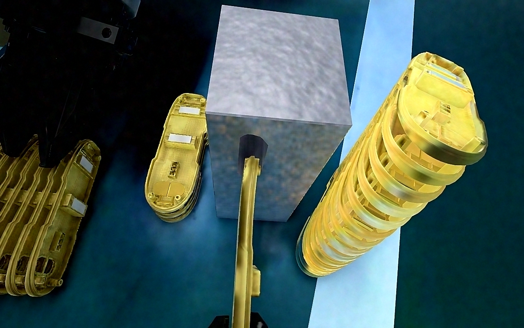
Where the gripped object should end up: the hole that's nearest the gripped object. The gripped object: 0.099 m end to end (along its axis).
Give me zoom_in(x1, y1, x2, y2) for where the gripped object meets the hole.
zoom_in(100, 48, 380, 328)
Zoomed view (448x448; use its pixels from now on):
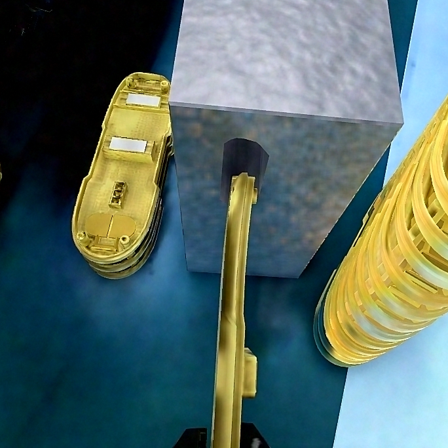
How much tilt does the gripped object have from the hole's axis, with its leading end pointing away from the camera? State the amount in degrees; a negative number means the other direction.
-12
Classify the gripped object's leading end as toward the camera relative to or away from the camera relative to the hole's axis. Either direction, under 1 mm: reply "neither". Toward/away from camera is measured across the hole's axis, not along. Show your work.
Leading end at [242, 177], hole at [242, 176]
Gap along the axis ≈ 2.0 mm
Pushed straight in, it lands at [243, 170]
Its miss has a component of 5.7 px toward the camera
Scale that way ≈ 1.82 px/mm
Offset = 5.7 / 1.82 = 3.1 mm
=> Toward
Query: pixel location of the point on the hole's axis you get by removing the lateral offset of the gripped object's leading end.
[242, 183]
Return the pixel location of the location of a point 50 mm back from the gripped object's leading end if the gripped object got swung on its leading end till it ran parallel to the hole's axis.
[230, 389]
